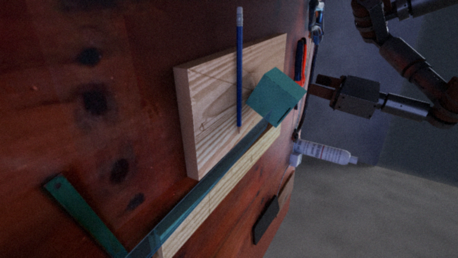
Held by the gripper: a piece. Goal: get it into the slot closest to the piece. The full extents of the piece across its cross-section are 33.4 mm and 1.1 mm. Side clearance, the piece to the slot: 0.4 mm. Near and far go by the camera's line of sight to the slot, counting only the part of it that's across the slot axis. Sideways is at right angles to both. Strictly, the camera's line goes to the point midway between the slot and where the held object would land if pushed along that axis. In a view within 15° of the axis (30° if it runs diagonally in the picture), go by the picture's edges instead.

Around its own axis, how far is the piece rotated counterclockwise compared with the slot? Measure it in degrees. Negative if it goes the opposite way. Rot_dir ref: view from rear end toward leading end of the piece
17

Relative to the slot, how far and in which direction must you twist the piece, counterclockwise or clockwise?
Twist it 17° clockwise.
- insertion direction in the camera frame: [0.50, -0.42, 0.75]
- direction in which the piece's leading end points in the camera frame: [0.50, -0.43, 0.75]
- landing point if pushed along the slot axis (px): (273, 113)
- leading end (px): (269, 118)
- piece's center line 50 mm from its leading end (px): (254, 134)
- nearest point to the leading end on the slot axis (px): (279, 120)

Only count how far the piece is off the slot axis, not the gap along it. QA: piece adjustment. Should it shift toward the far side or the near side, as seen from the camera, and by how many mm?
Near side, 8.1 mm

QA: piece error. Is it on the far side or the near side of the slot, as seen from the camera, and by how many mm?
Far side, 8.1 mm
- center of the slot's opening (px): (283, 115)

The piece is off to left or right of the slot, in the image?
Left

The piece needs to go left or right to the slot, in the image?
Right

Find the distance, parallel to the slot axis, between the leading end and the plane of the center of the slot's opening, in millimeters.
Hard to tell from this far: about 0 to 33 mm. A closer look would settle it.
